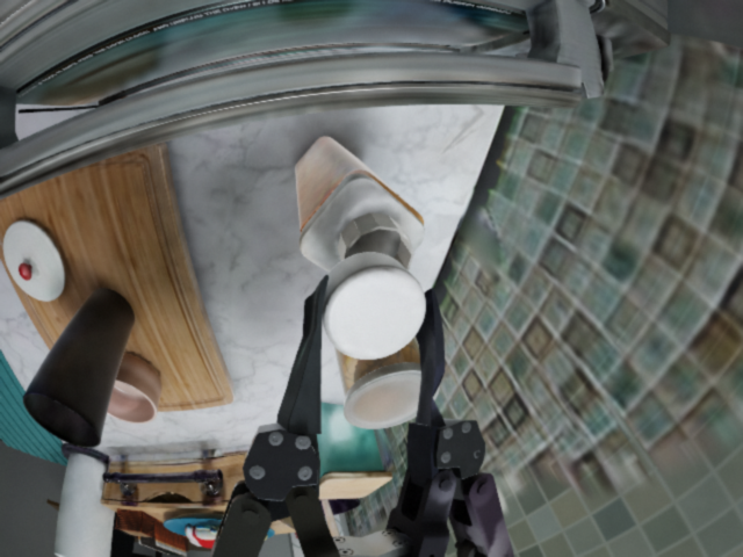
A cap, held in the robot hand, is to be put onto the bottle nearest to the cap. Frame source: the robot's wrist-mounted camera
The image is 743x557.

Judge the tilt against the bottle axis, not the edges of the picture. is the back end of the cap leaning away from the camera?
no
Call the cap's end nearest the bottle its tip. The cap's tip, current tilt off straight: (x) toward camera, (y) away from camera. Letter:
y
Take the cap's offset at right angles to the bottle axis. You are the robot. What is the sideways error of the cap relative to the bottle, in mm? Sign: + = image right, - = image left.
-12.9 mm
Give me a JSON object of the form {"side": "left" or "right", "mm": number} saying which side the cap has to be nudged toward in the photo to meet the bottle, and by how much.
{"side": "right", "mm": 12.9}
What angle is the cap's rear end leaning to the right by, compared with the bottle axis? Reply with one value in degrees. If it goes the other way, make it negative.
+5
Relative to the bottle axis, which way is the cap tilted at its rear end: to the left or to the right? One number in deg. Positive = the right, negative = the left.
+5
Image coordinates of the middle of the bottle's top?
[379, 260]
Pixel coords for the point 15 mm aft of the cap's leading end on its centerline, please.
[374, 312]
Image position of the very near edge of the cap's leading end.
[345, 256]
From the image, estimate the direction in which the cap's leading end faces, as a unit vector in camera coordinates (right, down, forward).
[-0.26, -0.37, 0.89]
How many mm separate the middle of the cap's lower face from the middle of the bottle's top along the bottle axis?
23.1 mm
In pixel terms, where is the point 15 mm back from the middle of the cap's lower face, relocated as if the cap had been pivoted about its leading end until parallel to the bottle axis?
[373, 318]
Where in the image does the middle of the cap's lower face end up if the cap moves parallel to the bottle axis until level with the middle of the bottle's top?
[355, 269]
